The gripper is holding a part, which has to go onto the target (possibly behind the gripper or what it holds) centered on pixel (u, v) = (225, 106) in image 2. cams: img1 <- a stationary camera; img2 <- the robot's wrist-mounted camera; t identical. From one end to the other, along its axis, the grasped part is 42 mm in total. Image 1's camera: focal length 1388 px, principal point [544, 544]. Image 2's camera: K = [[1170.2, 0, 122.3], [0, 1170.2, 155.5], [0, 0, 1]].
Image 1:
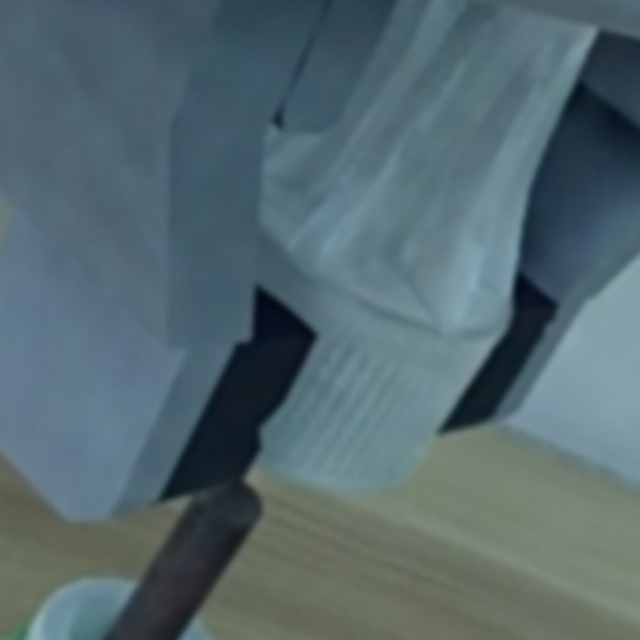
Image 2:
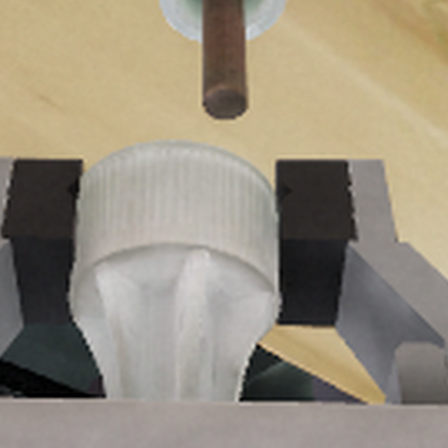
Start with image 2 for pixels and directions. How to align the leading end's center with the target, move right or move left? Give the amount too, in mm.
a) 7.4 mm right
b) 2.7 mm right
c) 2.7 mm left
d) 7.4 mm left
a
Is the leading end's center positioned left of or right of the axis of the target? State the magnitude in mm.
7.4 mm left
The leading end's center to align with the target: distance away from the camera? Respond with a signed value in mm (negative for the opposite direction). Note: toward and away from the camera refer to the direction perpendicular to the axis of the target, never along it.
-1.5
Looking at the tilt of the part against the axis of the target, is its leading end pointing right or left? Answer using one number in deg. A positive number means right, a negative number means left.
0.2
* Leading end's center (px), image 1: [277, 381]
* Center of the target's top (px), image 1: [233, 495]
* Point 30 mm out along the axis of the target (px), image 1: [383, 262]
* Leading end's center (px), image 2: [174, 206]
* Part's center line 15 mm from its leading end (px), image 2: [173, 294]
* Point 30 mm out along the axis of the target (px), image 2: [230, 269]
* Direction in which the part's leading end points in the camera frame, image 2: [0.04, -0.75, 0.67]
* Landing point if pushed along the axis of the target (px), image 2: [175, 113]
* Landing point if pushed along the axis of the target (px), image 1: [190, 519]
